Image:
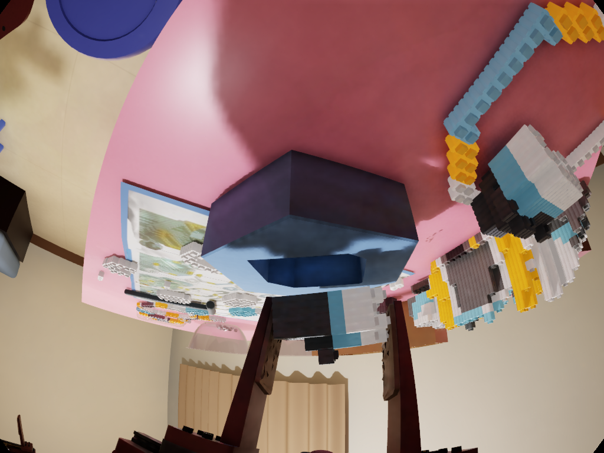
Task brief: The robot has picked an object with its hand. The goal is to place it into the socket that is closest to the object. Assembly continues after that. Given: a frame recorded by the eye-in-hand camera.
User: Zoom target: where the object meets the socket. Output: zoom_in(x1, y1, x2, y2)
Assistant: zoom_in(190, 160, 430, 400)
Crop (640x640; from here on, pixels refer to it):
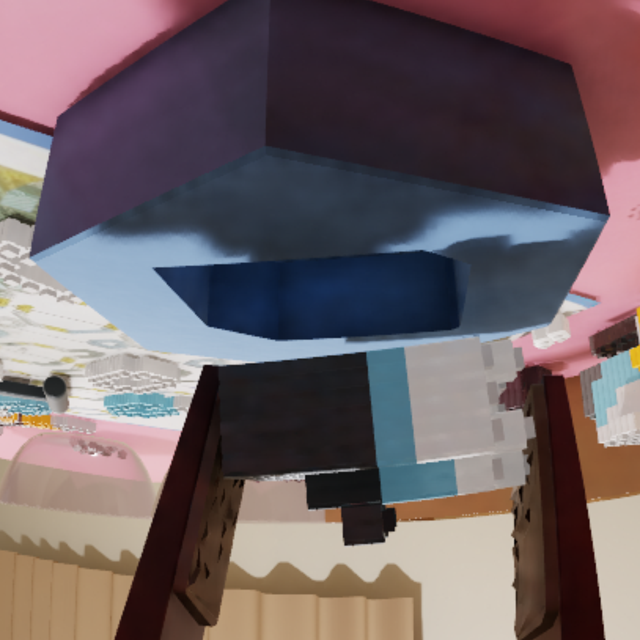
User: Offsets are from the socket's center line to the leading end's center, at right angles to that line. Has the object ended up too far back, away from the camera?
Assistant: Yes
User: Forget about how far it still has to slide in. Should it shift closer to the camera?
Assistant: Yes
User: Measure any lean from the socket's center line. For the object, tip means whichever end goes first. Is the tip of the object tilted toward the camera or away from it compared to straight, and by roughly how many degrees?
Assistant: Toward the camera, 3°
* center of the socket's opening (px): (326,304)
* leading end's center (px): (378,371)
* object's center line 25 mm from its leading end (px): (392,512)
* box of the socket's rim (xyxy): [152, 251, 469, 340]
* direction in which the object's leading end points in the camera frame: [-0.07, -0.89, 0.45]
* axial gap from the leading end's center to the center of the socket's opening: 10.5 mm
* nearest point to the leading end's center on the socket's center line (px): (327,363)
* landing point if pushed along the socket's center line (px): (376,315)
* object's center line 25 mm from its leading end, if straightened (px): (383,513)
